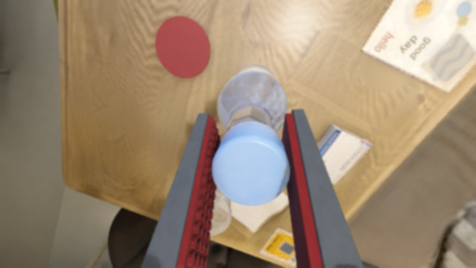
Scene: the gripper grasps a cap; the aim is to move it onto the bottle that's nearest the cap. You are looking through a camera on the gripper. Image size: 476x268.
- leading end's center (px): [251, 152]
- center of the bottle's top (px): [247, 137]
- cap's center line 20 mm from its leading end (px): [250, 171]
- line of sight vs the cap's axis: 23°
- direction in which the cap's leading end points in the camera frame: [0.10, -0.29, 0.95]
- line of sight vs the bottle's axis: 24°
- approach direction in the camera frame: [0.10, -0.39, 0.91]
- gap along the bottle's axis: 13.3 mm
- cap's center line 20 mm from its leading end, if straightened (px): [249, 176]
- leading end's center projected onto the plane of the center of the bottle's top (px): [252, 140]
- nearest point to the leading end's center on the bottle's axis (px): [246, 148]
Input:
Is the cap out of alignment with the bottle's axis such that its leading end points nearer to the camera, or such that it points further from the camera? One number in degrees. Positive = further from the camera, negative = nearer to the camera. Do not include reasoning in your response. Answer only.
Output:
6
